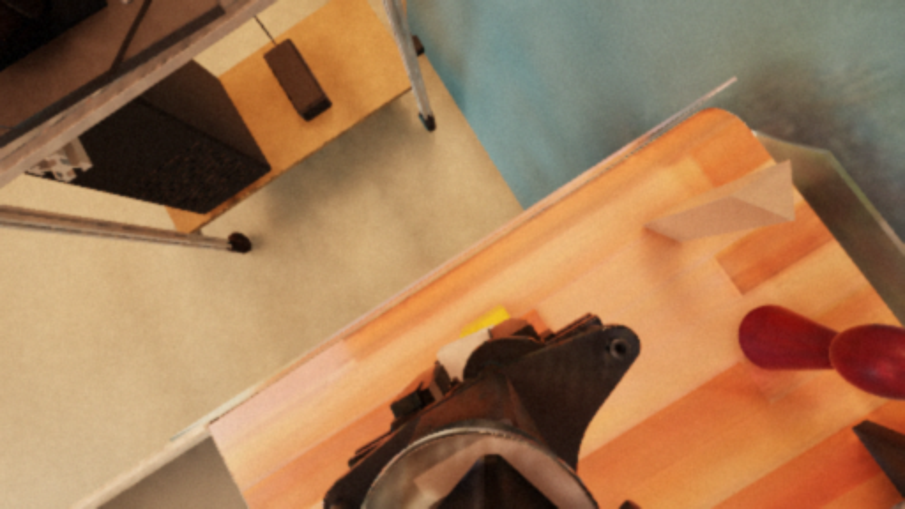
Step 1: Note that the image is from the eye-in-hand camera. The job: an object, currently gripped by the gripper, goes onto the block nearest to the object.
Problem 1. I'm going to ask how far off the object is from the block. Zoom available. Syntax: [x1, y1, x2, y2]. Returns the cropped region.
[400, 270, 580, 450]
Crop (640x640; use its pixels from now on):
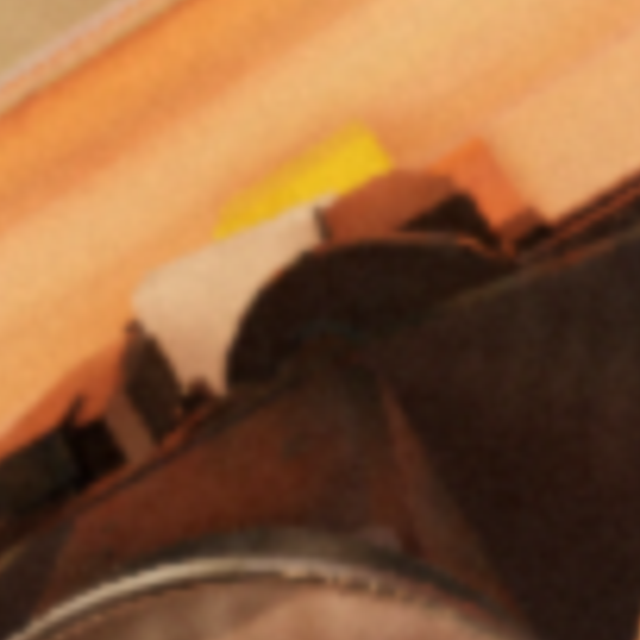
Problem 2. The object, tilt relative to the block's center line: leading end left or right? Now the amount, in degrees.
Can't tell exactly from this view: probably between 6 degrees left and 30 degrees right. A closer look or another angle would help.
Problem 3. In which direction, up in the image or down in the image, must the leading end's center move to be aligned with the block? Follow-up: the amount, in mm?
5.0 mm up
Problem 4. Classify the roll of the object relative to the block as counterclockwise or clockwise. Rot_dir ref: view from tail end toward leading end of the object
Clockwise
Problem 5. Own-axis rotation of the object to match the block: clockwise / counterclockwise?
Counterclockwise
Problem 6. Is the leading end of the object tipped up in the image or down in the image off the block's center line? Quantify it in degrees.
Unclear from this view: somewhere between 32 degrees up and 5 degrees down. A closer look or another angle would help.
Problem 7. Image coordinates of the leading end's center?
(282, 329)
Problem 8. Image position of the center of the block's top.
(342, 266)
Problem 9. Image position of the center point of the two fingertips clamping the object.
(283, 334)
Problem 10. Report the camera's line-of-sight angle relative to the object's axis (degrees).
14
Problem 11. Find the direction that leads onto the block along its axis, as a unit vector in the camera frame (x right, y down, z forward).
[0.08, 0.07, 0.99]
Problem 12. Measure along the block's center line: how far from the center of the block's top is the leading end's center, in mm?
Unclear from nearly end-on: probably 4 to 24 mm. A look from the side would help.
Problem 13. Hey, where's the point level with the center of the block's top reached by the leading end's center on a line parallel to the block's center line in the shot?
(282, 298)
